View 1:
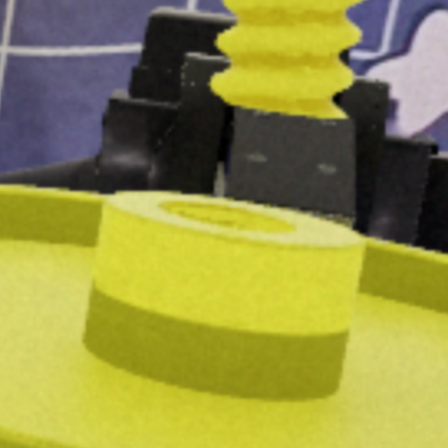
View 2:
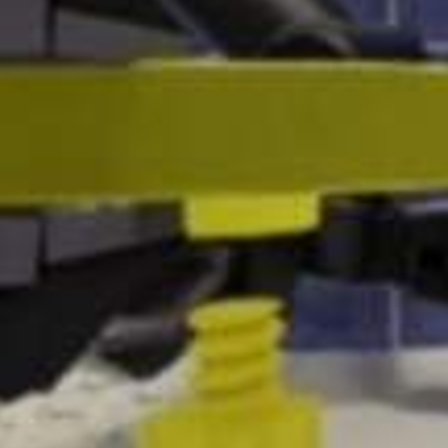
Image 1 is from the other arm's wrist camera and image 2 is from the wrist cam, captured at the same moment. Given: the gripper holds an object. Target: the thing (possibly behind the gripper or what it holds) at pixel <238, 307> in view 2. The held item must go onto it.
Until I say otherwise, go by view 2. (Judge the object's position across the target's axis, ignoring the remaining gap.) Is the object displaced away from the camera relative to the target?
Yes

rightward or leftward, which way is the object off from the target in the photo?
leftward
